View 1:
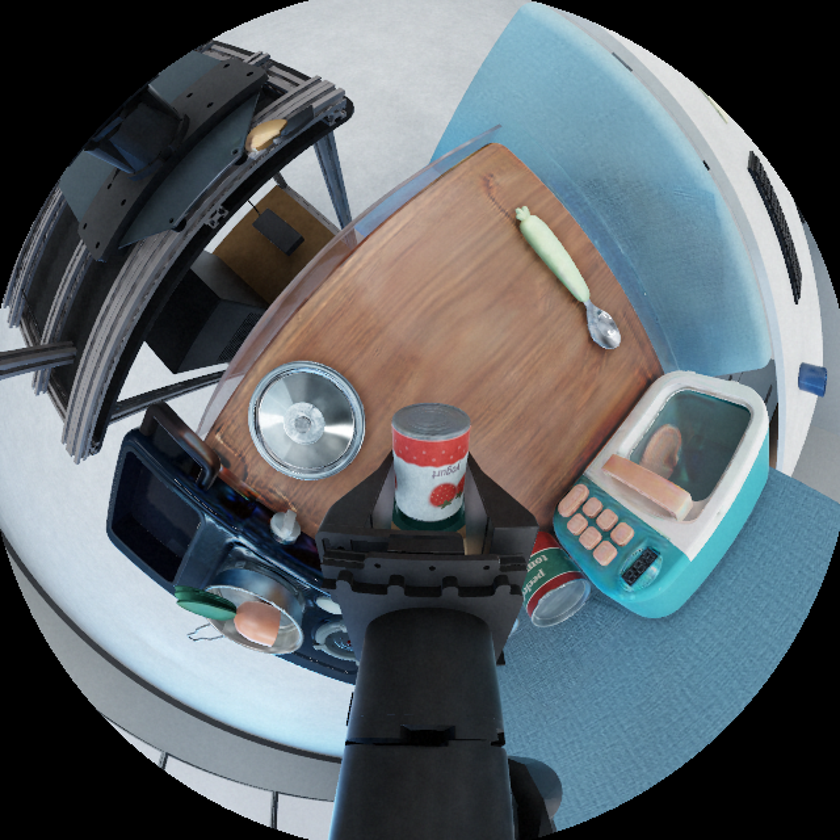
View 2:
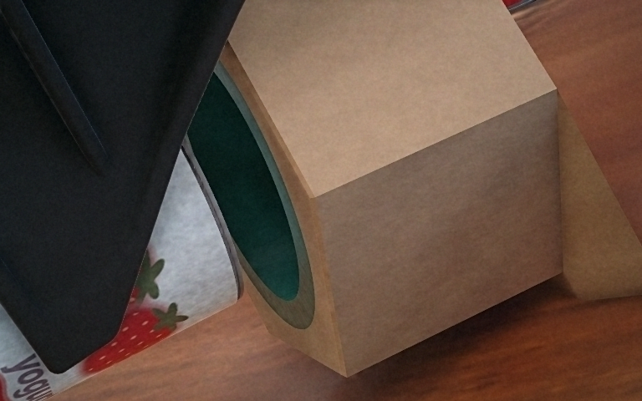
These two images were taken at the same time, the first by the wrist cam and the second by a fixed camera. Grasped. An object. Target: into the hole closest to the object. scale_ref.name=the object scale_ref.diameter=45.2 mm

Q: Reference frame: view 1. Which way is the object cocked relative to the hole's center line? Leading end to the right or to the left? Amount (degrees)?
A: 1° left
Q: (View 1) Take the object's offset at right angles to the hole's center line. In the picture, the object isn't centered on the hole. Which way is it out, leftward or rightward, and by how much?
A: Leftward, 0.7 mm
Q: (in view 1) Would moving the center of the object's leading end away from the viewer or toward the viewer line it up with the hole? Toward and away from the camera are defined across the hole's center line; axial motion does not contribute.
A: Away
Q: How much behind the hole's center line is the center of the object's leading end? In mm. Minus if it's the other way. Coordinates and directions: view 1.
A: -3.0
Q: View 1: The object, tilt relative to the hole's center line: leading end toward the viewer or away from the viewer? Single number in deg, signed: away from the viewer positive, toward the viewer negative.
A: -3
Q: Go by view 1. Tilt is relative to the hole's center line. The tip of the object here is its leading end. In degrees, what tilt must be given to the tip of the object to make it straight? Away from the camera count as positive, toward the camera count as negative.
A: +3°
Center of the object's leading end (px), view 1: [429, 498]
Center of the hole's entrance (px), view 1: [430, 504]
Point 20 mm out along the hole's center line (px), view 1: [430, 484]
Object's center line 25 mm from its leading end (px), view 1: [430, 469]
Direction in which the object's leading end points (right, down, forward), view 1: [-0.01, 0.89, 0.45]
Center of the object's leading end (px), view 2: [185, 184]
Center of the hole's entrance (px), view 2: [234, 176]
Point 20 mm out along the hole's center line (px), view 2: [132, 221]
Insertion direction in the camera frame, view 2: [0.88, -0.40, 0.28]
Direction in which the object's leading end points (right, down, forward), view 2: [0.87, -0.43, 0.23]
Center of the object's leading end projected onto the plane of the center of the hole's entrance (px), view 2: [232, 164]
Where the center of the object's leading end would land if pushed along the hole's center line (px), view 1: [429, 507]
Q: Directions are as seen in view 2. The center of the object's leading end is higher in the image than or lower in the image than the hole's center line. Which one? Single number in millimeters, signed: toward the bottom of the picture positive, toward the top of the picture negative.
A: -2.2
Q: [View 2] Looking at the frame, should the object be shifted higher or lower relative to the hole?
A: Lower
